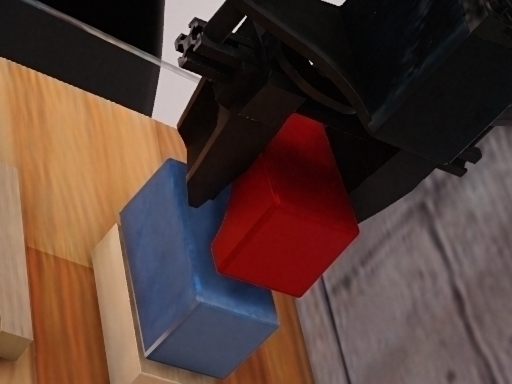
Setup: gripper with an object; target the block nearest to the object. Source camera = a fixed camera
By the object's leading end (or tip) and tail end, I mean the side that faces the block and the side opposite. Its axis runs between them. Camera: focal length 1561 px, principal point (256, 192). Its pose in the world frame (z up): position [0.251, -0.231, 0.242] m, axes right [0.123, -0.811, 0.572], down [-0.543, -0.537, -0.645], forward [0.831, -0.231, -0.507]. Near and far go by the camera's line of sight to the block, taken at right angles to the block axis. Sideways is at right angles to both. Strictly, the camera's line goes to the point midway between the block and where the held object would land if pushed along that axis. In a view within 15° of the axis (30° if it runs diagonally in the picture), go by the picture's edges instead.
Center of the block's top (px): (224, 238)
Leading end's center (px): (237, 211)
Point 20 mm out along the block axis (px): (263, 194)
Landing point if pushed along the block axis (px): (221, 229)
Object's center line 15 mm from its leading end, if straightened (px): (266, 178)
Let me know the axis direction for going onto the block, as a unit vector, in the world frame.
[0.00, 0.00, -1.00]
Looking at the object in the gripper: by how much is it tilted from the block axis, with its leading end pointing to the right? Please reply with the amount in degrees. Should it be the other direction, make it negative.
1
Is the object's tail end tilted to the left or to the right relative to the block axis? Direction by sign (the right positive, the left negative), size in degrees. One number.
-1
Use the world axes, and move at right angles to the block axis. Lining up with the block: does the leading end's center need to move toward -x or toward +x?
-x
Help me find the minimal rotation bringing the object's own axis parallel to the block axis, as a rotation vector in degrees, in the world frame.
[1, -1, 0]
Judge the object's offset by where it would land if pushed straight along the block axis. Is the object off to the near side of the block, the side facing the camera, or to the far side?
far
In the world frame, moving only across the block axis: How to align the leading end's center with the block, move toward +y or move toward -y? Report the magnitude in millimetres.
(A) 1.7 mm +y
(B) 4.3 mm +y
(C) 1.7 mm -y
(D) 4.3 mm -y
C
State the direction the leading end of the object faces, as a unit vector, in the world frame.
[-0.01, -0.01, -1.00]
